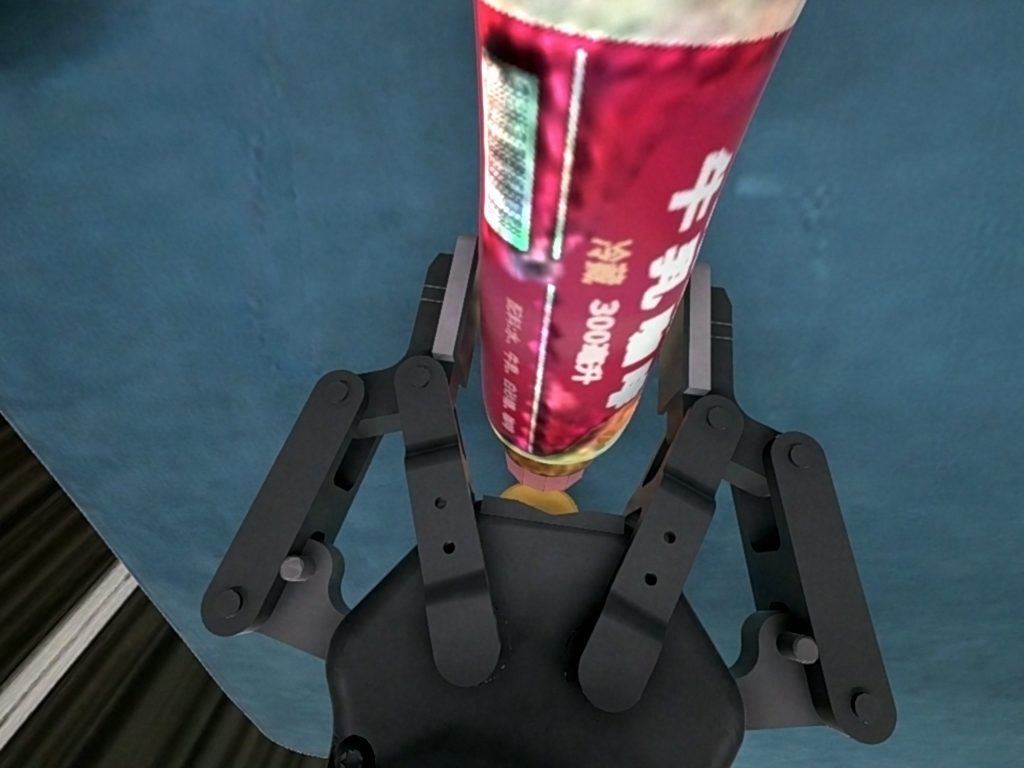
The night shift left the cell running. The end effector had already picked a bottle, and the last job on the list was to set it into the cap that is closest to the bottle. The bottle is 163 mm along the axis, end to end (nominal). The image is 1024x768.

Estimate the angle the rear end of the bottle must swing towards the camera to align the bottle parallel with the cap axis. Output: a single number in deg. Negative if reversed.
-15
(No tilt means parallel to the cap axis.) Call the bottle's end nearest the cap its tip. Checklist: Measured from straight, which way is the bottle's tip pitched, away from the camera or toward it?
The tip is pitched 15° away from the camera.
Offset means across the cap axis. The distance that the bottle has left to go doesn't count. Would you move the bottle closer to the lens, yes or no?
No
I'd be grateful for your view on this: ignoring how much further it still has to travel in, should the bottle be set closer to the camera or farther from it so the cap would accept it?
farther
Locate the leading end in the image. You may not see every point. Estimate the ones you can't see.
x=545, y=455
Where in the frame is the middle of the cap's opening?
x=537, y=512
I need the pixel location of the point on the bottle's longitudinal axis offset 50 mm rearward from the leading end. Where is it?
x=561, y=373
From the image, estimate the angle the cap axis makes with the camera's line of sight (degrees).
41 degrees
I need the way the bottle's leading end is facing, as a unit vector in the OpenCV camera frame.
[-0.05, 0.64, 0.77]
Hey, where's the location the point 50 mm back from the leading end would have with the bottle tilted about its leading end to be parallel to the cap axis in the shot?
x=561, y=347
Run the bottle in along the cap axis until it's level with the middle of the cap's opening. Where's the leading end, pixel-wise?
x=536, y=518
